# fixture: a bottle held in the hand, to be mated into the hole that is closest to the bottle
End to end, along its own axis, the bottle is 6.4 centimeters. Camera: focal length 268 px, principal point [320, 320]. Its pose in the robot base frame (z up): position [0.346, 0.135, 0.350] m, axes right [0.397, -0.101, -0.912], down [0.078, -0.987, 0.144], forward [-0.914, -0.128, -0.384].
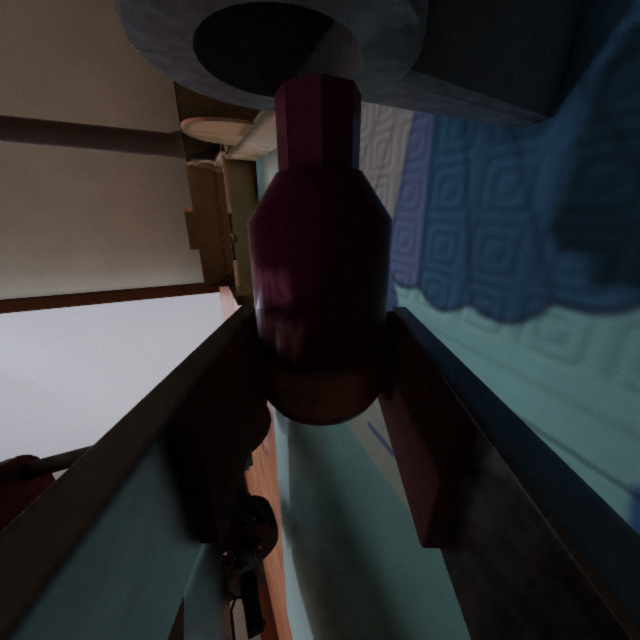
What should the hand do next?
Move the bottle 7.0 mm to the left and 8.0 mm further from the camera. Then guide it straight in.
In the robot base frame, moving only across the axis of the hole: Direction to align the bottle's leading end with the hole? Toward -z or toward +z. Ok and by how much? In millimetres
+z, 3.7 mm
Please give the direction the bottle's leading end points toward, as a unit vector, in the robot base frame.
[0.24, 0.97, 0.02]
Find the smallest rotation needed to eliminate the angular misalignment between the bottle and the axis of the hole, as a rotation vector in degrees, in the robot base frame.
[-1, 0, -1]
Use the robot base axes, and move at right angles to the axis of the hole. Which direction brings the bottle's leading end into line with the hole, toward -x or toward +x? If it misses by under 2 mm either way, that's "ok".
-x
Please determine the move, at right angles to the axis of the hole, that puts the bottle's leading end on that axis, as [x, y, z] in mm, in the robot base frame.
[-9.6, 2.6, 3.7]
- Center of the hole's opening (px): [281, 63]
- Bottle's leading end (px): [318, 95]
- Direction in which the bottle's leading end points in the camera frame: [-0.02, -0.94, -0.35]
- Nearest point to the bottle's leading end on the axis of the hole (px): [282, 110]
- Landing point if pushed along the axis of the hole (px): [318, 41]
